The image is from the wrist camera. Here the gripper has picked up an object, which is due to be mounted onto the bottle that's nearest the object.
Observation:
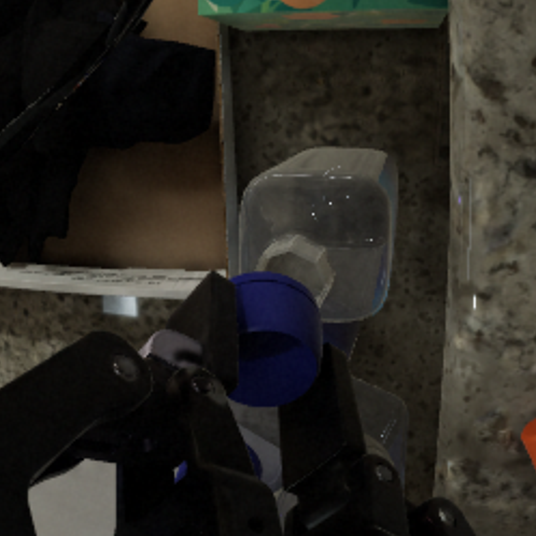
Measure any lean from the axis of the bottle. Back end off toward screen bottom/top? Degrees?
Toward screen bottom, 15.7°

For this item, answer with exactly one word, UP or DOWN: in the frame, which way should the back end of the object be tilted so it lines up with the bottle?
UP

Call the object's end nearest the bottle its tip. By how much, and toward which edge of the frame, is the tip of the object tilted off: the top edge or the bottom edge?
15.7° toward the top edge

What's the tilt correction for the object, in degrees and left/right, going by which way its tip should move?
15.1° right

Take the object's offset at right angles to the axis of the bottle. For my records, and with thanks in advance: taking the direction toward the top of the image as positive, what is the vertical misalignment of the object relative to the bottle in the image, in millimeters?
+2 mm

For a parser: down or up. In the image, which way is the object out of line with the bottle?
up
